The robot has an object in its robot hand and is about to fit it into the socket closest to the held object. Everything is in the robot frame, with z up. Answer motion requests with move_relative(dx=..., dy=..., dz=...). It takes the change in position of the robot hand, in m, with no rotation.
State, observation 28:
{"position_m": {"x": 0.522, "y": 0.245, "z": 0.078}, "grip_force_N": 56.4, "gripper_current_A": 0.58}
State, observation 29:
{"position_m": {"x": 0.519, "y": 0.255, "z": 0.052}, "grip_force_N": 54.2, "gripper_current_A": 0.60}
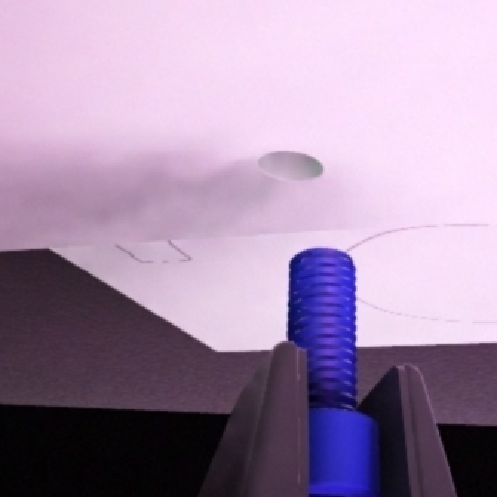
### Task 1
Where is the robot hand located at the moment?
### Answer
{"x": 0.519, "y": 0.255, "z": 0.052}

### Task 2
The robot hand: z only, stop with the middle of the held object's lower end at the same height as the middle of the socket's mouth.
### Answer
move_relative(dx=0.000, dy=0.000, dz=-0.017)

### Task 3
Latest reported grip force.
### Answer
54.2 N

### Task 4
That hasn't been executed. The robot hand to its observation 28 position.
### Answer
move_relative(dx=0.003, dy=-0.010, dz=0.026)
